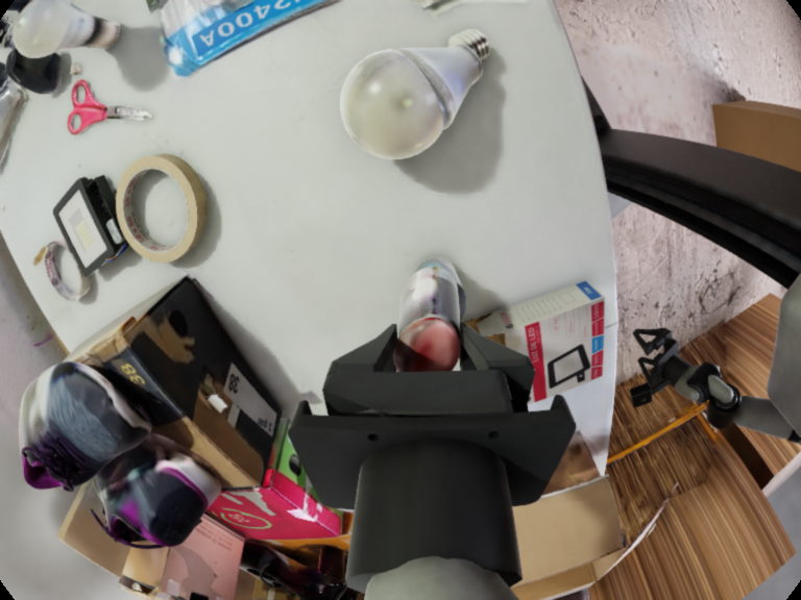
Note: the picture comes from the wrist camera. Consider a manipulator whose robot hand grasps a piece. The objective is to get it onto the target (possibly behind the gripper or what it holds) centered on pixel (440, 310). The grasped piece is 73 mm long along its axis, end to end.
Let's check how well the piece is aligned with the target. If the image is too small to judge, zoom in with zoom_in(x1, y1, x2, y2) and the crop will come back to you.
zoom_in(330, 210, 540, 420)
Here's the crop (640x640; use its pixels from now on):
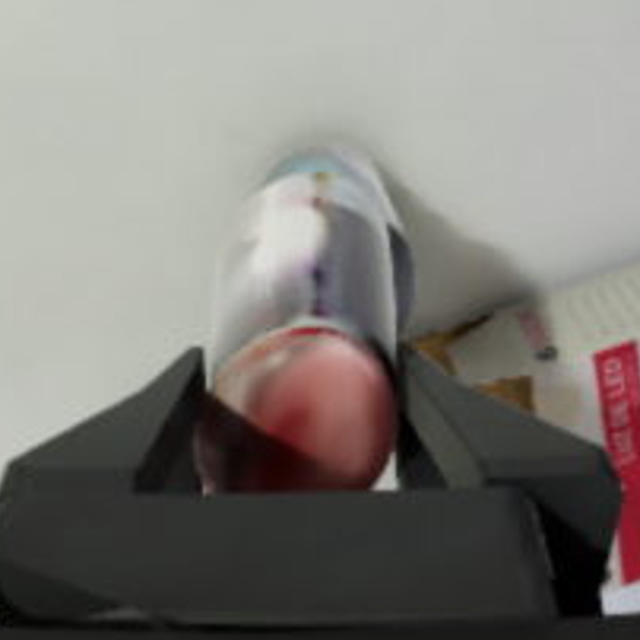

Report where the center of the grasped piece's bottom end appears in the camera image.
(302, 268)

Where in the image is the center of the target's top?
(337, 304)

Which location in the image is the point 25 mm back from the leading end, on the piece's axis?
(302, 322)

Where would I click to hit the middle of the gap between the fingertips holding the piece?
(298, 371)

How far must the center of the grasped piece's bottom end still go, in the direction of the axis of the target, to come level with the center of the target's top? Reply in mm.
3.0 mm

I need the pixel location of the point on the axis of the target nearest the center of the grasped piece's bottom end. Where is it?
(339, 311)

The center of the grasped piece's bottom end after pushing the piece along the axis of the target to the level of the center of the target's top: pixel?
(301, 262)

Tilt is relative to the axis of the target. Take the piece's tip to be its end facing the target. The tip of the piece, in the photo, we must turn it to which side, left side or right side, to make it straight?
left

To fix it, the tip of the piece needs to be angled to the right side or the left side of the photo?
It needs to be angled to the left side.

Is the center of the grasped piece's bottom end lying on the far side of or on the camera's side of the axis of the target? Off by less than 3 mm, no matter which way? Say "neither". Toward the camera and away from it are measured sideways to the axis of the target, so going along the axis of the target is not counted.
camera's side

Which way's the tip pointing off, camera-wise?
Away from the camera.

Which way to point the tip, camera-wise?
Toward the camera.

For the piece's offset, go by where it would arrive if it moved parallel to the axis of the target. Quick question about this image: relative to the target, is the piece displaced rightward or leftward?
It's displaced leftward.
